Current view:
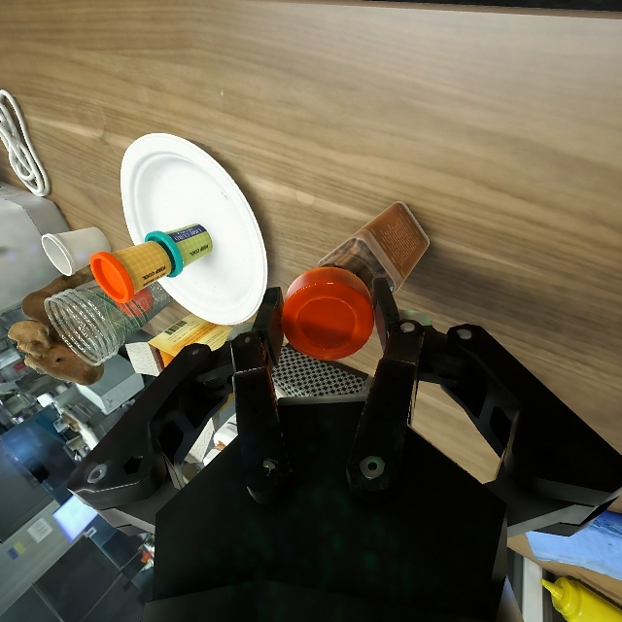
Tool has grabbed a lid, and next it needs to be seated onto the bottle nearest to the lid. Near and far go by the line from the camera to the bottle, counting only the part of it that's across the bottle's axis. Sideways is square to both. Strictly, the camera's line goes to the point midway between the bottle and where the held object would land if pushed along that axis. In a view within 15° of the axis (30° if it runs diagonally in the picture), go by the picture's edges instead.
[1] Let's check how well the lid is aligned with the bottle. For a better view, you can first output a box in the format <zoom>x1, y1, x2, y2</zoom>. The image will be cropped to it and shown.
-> <zoom>250, 210, 420, 380</zoom>
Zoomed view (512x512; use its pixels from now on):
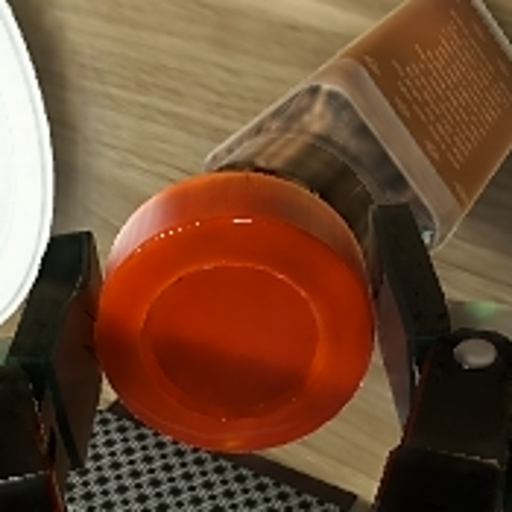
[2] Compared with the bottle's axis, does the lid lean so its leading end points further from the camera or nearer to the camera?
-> Further
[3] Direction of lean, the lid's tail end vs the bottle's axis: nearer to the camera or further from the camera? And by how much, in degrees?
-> 19° nearer
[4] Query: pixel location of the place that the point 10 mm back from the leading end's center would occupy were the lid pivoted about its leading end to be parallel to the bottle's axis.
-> (206,322)
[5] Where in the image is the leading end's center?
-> (235,293)
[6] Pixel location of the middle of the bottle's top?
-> (268,251)
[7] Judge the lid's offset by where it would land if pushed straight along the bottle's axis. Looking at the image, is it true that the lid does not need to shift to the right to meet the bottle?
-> Yes
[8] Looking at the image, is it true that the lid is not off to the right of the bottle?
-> No
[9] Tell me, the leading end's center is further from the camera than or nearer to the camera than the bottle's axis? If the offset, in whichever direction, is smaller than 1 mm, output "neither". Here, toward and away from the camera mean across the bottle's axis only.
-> Nearer
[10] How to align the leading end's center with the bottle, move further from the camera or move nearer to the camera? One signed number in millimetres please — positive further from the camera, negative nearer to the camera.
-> 5.8
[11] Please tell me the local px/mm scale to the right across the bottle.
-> 5.3
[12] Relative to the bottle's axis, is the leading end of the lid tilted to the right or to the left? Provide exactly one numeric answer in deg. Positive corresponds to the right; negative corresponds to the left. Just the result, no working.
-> -19
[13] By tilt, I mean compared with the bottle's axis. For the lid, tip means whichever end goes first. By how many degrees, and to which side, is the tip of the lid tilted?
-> 19° to the left
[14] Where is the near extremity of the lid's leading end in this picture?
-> (313,192)
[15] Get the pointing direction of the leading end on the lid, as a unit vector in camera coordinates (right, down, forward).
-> [0.07, -0.50, 0.87]
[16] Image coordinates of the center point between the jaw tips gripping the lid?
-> (233,257)
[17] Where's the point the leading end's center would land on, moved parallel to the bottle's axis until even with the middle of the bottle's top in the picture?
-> (289,237)
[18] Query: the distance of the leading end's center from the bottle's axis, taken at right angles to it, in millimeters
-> 5.9
